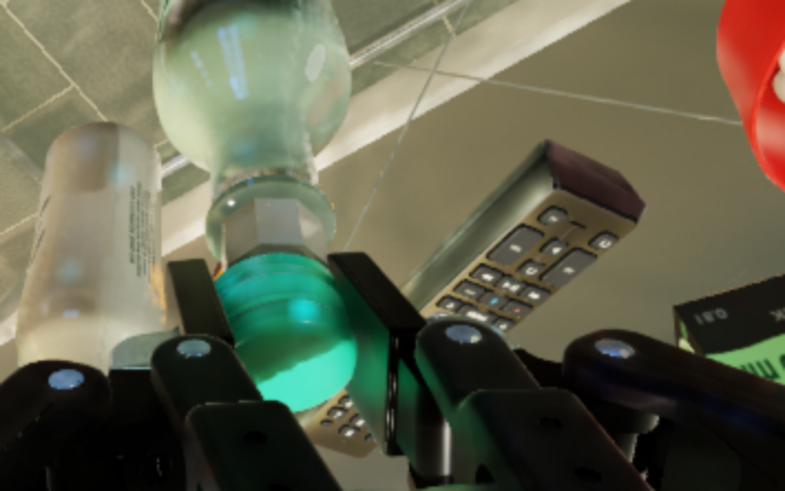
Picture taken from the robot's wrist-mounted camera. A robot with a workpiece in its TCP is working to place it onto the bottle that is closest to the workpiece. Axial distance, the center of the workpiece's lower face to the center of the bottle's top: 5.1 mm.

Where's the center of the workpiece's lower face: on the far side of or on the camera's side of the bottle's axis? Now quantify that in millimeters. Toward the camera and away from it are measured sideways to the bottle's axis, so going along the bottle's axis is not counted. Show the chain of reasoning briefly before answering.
Leading end at (269, 302), bottle at (276, 281)
Gap along the axis ≈ 5.1 mm
Pushed straight on, it lands at (267, 283)
Its miss has a component of 1.0 px away from the camera
Scale that way ≈ 3.67 px/mm
Offset = 1.0 / 3.67 = 0.3 mm
=> Far side, 0.3 mm

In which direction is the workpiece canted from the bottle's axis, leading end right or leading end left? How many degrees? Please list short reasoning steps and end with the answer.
Leading end at (269, 302)
10 mm back along its center line: (279, 343)
If it were straight, that would be at (274, 344)
The difference has a component of 5.1 px right
At about 5.68 px/mm, that's 5.1 / 5.68 = 0.9 mm
Its tail end leans asin(0.9 / 10) = 5° that way, so its leading end points left
=> Left, 5°
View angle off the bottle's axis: 46°
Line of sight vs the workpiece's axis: 47°
